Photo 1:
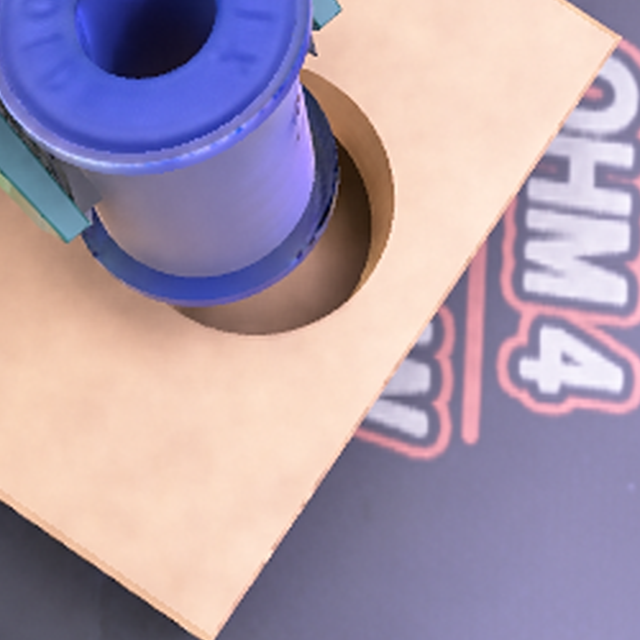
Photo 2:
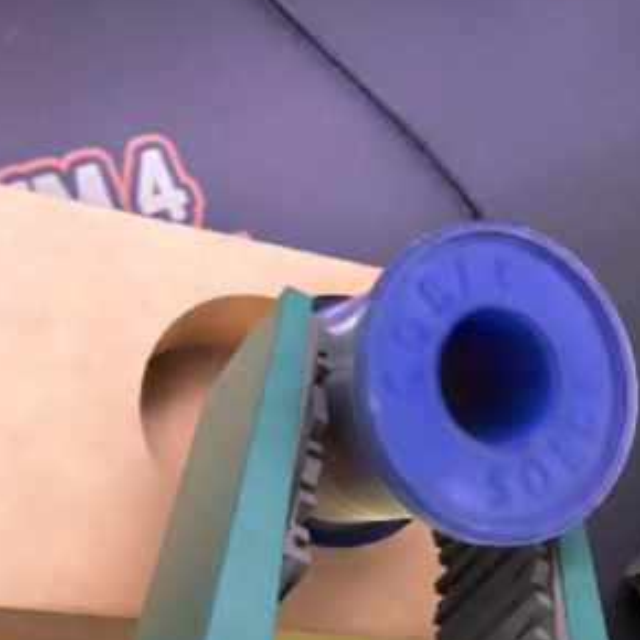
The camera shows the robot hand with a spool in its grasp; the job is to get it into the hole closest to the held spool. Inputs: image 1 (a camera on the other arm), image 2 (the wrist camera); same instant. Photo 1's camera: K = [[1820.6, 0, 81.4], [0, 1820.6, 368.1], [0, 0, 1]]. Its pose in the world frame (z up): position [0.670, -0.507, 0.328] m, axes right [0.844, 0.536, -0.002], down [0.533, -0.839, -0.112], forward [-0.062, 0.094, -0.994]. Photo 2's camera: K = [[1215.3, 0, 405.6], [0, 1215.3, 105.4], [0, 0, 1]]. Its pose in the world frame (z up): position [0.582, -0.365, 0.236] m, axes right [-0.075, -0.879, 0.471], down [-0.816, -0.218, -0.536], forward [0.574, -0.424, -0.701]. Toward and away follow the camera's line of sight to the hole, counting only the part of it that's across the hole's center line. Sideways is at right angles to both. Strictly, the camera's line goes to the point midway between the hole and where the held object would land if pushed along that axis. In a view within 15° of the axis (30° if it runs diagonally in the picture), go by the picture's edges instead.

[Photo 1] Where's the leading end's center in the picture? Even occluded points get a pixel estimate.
(202, 177)

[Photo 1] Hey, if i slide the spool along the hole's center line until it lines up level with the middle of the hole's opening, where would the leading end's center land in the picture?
(195, 201)

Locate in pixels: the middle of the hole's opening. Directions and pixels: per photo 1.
(254, 195)

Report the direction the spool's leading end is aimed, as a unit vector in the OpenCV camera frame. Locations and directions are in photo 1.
[0.19, 0.27, 0.94]

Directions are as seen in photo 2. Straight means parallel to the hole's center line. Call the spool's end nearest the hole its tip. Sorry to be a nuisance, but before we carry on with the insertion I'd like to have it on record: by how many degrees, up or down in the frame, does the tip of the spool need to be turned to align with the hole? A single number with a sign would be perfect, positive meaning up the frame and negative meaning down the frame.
-9°

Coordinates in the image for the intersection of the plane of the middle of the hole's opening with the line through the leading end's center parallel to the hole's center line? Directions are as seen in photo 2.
(293, 455)

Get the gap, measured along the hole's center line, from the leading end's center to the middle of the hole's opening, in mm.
17

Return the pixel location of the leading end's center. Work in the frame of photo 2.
(336, 419)

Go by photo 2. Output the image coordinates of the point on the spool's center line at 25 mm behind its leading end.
(405, 399)

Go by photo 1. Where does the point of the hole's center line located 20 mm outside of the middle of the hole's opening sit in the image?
(267, 167)

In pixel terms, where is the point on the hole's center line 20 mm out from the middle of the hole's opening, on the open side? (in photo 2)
(311, 365)

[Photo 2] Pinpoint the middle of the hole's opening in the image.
(263, 410)

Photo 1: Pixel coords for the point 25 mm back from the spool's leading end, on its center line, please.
(179, 108)

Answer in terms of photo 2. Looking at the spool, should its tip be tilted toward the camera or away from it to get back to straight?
toward
